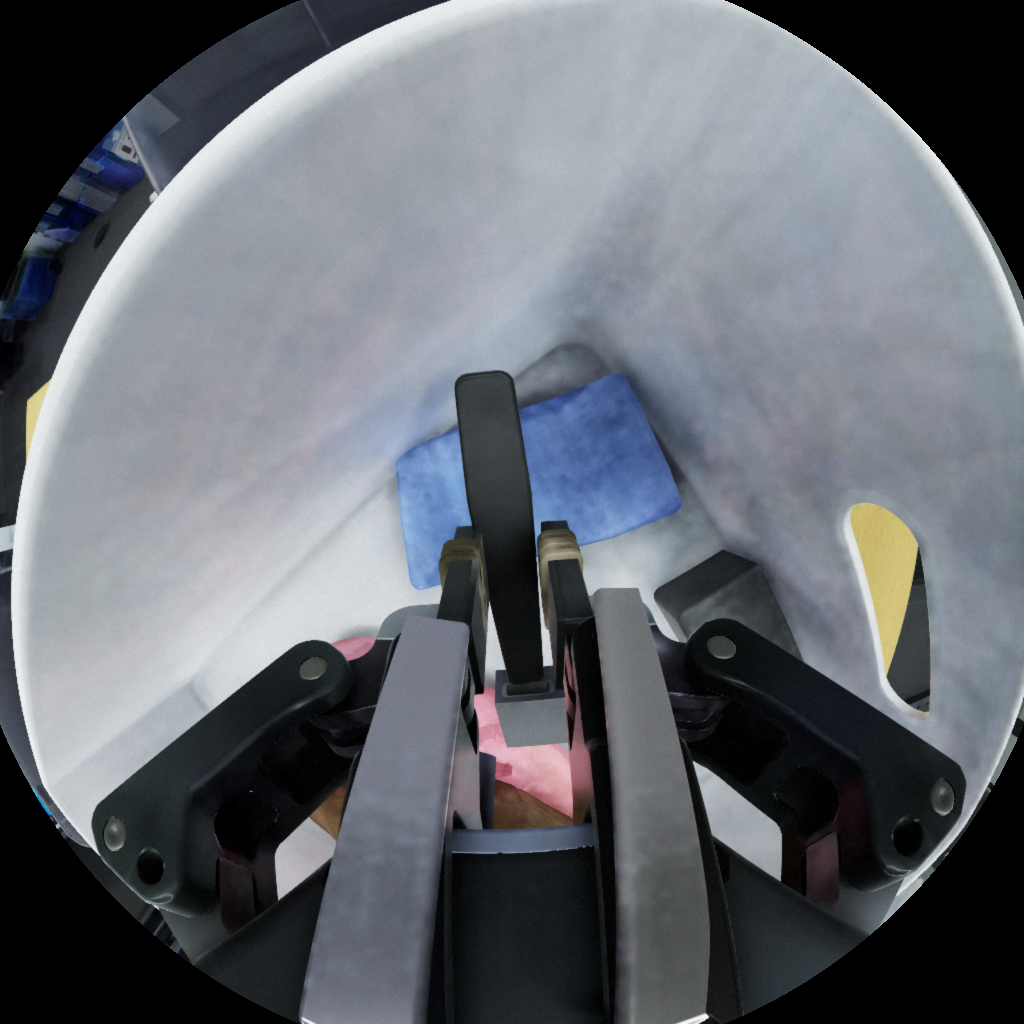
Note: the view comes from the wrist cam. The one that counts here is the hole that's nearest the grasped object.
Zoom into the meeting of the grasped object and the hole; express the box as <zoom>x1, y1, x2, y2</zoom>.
<zoom>470, 580, 630, 740</zoom>
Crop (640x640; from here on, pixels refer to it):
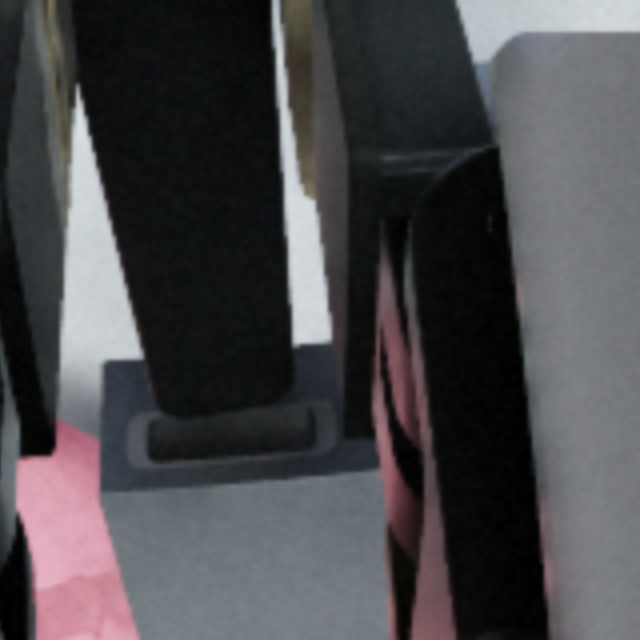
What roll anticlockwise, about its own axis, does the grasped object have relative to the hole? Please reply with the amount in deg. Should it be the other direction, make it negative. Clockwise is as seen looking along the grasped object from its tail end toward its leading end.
7
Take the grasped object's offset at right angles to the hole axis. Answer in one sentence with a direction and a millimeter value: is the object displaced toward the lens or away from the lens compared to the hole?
It is displaced 2.5 mm away from the lens.
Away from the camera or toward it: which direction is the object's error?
Away from the camera.
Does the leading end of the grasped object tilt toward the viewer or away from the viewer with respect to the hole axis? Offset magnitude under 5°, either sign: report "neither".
neither
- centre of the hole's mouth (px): (231, 434)
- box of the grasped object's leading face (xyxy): [164, 375, 291, 426]
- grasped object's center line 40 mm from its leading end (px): (182, 83)
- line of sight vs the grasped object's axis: 36°
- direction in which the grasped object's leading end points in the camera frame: [0.11, 0.87, 0.48]
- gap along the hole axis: 1.7 mm
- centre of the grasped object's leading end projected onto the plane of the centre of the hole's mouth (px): (229, 412)
